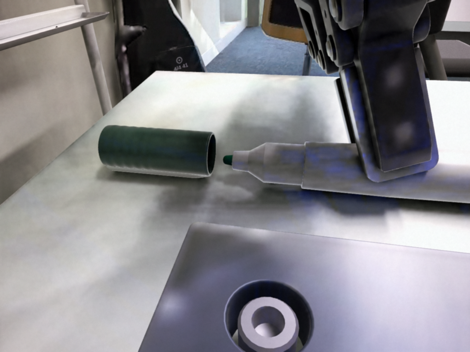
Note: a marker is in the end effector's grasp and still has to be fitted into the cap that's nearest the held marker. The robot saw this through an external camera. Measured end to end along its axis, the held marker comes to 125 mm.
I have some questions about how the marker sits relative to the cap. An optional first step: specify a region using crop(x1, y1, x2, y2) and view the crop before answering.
crop(180, 90, 290, 200)
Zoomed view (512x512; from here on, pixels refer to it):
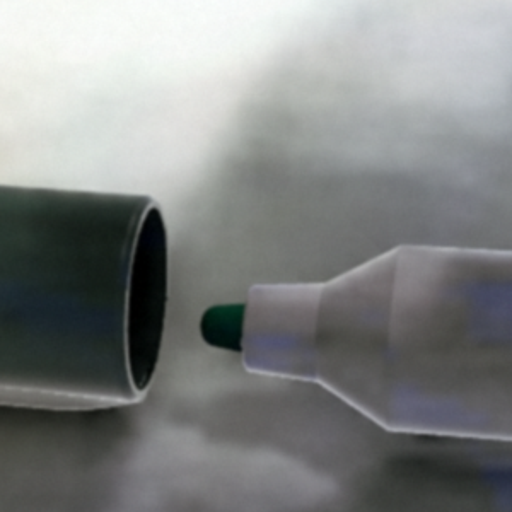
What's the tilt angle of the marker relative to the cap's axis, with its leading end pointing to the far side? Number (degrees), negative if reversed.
1
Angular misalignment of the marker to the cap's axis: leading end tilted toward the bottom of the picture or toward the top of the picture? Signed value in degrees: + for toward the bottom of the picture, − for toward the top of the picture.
1
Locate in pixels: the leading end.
(201, 324)
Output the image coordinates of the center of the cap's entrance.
(148, 299)
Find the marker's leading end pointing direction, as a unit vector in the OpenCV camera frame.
[-0.98, -0.08, 0.16]
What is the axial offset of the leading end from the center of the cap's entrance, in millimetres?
5
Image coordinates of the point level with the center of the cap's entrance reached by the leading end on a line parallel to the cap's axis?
(146, 320)
